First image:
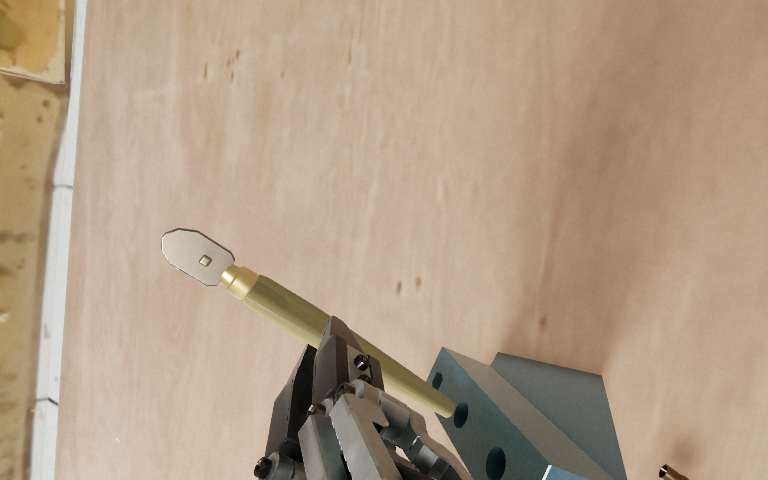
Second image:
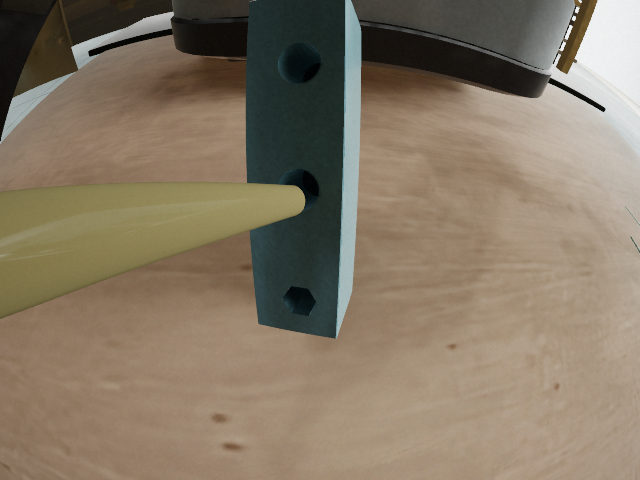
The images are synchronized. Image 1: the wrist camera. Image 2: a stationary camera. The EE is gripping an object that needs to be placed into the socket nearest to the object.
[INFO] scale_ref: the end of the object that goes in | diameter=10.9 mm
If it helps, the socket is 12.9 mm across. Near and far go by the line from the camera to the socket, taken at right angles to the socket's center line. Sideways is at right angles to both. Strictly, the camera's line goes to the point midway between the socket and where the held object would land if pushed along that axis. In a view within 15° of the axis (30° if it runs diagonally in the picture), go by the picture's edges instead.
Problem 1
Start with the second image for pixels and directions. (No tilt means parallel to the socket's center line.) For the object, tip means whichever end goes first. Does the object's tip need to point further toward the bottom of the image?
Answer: No
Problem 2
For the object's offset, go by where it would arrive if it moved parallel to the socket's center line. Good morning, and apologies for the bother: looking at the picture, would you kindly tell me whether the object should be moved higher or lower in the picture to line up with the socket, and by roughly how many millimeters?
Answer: Higher, by 2 mm
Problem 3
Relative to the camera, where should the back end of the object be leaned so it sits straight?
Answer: Toward the camera
